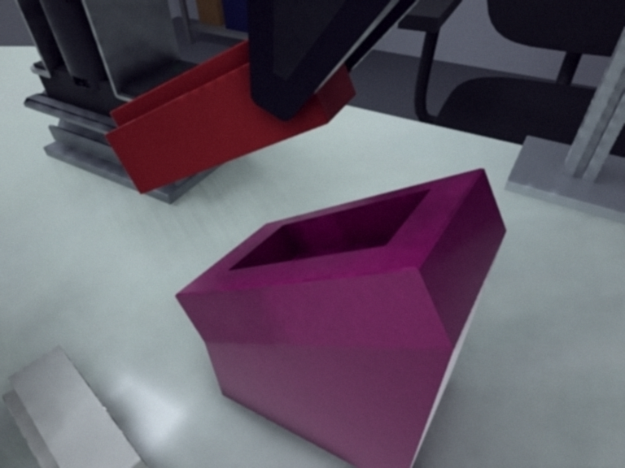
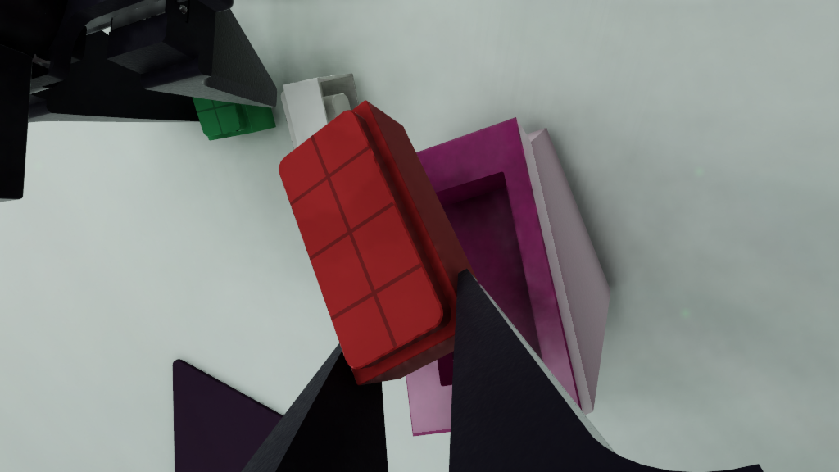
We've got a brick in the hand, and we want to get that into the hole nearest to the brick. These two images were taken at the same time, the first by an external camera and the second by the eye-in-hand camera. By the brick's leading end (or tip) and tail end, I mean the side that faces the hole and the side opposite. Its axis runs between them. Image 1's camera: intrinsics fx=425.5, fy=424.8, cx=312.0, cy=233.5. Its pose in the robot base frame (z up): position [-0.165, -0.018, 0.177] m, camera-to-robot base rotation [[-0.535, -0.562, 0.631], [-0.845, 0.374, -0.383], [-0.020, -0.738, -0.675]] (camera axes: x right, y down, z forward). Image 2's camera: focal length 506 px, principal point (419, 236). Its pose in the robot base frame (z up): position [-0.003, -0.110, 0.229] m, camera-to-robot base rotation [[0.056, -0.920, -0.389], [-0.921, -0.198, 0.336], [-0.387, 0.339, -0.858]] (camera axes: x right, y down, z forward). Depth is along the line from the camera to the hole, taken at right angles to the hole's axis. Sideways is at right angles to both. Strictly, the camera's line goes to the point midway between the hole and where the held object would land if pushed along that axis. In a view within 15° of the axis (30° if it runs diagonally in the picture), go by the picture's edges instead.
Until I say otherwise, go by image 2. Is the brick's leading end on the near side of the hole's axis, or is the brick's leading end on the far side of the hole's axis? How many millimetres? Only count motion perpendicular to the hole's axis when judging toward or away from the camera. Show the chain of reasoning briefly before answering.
Image 2: leading end at (400, 246), hole at (473, 275)
Image 1: leading end at (247, 145), hole at (321, 232)
Let g be the gap along the axis, d the offset away from image 2's camera, and s the offset downward in image 2
s ≈ 2.0 mm
In image 2 it looks 21.3 mm out along the axis: 0.38 g + 0.93 d - 0.01 s = 21.3
In image 1 it looks 33.0 mm out along the axis: 0.96 g - 0.04 d - 0.28 s = 33.0
Solving: g = 35.3 mm, d = 8.5 mm
Answer: Far side, 8.5 mm
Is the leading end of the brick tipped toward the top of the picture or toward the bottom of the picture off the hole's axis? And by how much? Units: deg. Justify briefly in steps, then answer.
Leading end at (400, 246)
20 mm back along its center line: (359, 234)
If it were straight, that would be at (362, 227)
The difference has a component of 7.4 px toward the bottom of the picture
At about 4.15 px/mm, that's 7.4 / 4.15 = 1.8 mm
Its tail end leans asin(1.8 / 20) = 5° that way, so its leading end points toward the top of the picture
Answer: Up, 5°
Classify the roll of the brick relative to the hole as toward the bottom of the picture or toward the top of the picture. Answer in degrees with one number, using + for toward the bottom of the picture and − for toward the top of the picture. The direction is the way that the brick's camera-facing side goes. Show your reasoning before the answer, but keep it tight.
Across its leading end, its midline runs from (360, 154) to (447, 354)
Matched to the hole, that would run from (383, 142) to (419, 363)
So it's rolled about 15° toward the top of the picture
Answer: -15
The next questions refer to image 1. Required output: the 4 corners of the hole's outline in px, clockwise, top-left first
(227, 270), (282, 224), (431, 188), (385, 245)
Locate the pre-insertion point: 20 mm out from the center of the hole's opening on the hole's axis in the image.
(294, 177)
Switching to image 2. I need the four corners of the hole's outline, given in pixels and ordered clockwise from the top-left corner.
(414, 199), (503, 171), (544, 370), (440, 386)
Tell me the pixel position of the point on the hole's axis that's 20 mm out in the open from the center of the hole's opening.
(450, 263)
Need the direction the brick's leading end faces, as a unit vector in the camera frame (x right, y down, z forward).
[0.46, 0.16, 0.87]
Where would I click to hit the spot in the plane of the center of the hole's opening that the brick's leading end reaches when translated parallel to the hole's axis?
(449, 270)
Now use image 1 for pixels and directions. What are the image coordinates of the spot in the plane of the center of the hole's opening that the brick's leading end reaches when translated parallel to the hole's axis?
(300, 246)
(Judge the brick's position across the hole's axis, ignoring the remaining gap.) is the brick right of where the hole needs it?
no
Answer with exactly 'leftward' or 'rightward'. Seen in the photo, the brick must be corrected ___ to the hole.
rightward
